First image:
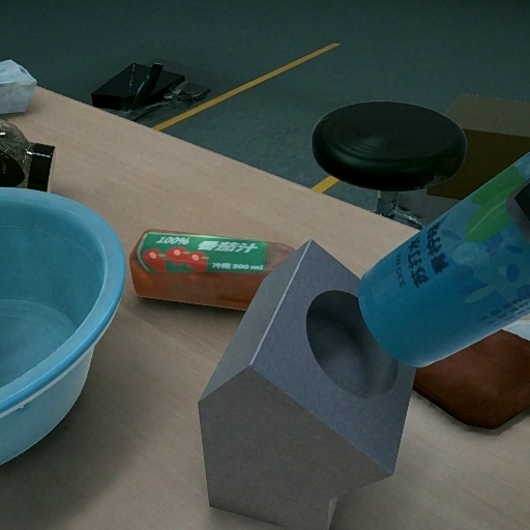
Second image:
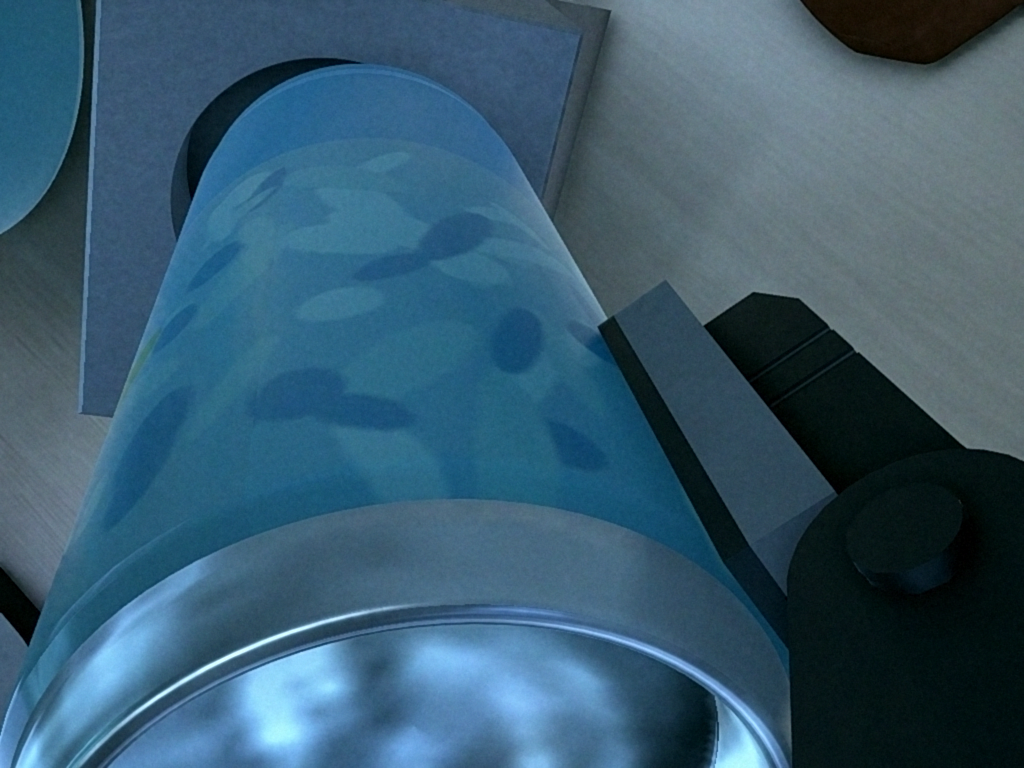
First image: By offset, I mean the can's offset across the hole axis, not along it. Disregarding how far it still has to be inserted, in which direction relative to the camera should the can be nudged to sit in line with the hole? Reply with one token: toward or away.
toward
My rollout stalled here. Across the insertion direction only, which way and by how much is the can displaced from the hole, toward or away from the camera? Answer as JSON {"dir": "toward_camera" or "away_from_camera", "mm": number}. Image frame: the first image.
{"dir": "away_from_camera", "mm": 9}
